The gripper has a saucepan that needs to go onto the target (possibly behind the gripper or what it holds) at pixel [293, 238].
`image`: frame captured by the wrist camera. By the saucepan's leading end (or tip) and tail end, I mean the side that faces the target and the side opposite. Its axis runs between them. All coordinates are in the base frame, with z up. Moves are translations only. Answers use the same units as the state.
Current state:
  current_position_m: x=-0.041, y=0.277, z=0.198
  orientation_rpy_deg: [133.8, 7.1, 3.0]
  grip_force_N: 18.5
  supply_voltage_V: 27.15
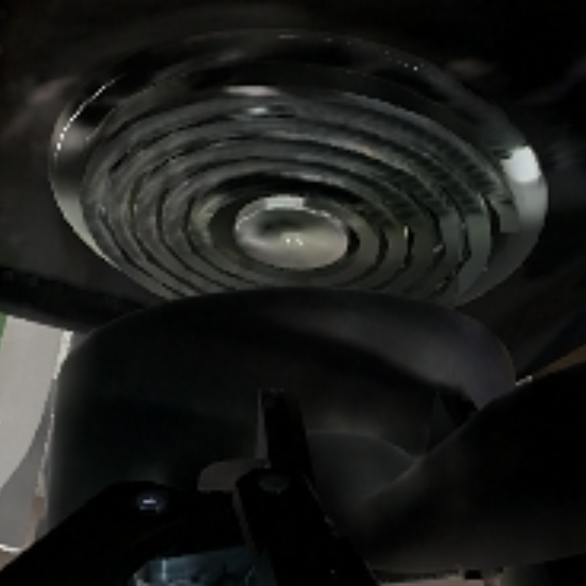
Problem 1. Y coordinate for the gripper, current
0.277 m
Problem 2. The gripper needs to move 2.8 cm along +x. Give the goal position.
x=-0.013, y=0.277, z=0.198
